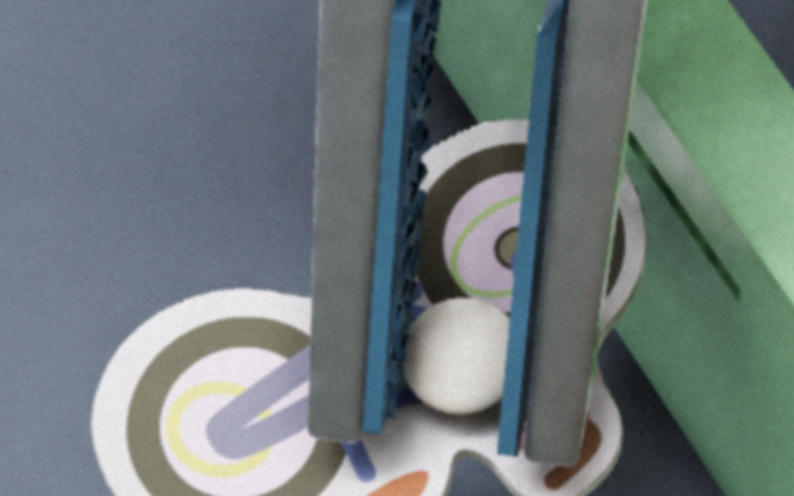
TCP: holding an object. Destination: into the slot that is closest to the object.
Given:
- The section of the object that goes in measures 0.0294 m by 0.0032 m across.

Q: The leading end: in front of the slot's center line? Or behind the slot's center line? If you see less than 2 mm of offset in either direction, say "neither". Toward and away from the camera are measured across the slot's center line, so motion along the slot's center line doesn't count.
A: behind

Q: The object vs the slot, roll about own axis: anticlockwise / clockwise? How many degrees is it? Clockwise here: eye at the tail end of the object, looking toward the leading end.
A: clockwise, 8 degrees

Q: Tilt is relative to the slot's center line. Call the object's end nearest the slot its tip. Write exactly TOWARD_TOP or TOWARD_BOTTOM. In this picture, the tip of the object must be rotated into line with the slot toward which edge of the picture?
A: TOWARD_BOTTOM

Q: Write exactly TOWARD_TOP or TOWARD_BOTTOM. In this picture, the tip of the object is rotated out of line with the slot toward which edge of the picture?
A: TOWARD_TOP

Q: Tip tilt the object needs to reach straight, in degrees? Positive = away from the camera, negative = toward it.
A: +3°

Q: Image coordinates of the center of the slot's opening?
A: (674, 202)

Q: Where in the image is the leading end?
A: (628, 177)

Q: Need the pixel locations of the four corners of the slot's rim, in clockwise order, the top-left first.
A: (611, 103), (740, 289), (739, 304), (611, 119)

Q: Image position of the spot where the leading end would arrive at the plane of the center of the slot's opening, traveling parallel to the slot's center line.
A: (645, 168)

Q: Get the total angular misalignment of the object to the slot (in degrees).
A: 3 degrees
